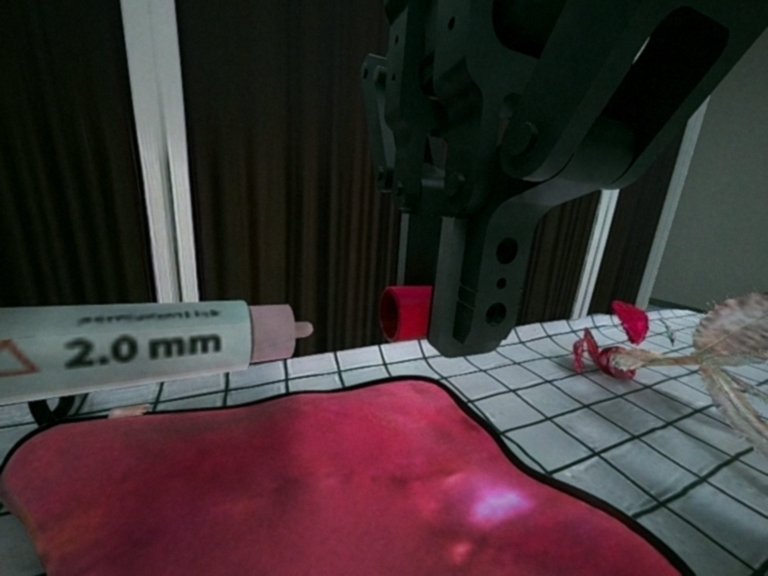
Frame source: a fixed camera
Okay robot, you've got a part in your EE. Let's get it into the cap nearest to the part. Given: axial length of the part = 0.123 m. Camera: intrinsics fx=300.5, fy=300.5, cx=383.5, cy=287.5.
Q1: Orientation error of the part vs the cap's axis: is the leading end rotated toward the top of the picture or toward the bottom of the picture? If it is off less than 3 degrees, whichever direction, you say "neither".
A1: neither

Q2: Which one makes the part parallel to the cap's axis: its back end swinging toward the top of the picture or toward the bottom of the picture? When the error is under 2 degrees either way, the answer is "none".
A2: none

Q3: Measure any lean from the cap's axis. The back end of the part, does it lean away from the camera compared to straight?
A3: No

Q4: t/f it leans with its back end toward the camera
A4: true

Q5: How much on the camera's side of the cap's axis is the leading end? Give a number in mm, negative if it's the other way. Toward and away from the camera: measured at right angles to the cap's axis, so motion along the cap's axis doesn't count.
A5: +5

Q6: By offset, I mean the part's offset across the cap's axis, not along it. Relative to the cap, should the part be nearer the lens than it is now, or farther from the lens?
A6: Farther
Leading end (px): (312, 328)
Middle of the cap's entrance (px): (388, 314)
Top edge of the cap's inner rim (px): (386, 291)
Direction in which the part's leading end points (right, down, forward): [0.84, -0.01, 0.54]
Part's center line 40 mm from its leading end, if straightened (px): (109, 346)
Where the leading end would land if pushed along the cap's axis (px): (396, 321)
